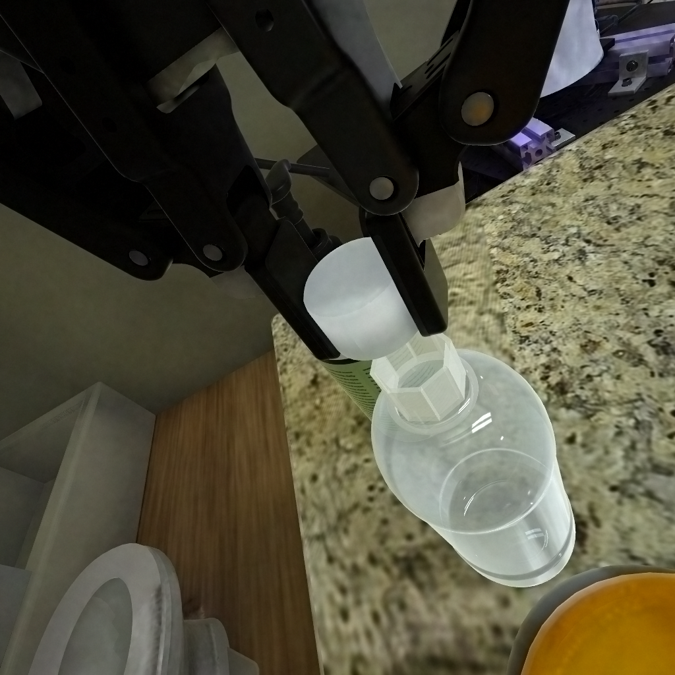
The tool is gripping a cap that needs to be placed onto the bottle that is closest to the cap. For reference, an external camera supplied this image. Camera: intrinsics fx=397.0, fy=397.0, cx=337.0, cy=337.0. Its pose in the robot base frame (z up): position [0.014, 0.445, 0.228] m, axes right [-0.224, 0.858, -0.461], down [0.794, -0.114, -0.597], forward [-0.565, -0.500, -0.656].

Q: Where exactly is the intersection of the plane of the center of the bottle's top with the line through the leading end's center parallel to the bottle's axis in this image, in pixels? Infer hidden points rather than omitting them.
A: (386, 332)
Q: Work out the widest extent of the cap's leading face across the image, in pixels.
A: 102 px
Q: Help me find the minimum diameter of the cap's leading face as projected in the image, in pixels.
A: 69 px
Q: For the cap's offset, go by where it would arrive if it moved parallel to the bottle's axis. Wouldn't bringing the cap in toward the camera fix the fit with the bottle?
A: Yes
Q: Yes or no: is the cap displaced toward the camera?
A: No
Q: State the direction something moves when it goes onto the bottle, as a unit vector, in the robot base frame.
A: [0.00, 0.00, -1.00]
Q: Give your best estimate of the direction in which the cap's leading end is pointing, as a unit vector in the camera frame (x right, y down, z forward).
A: [0.47, 0.59, 0.66]
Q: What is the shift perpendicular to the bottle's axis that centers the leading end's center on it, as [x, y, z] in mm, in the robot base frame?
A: [9.8, 8.5, 0.0]
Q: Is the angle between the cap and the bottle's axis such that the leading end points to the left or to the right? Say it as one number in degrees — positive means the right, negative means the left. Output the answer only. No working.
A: 0
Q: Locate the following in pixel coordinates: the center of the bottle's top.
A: (409, 357)
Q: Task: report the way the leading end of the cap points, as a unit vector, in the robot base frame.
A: [-0.01, 0.00, -1.00]
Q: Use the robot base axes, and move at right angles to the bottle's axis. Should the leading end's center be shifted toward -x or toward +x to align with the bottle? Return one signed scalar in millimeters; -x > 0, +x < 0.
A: -10
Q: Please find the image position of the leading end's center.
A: (377, 318)
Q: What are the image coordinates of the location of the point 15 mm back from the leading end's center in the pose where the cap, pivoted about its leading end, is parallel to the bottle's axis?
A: (354, 282)
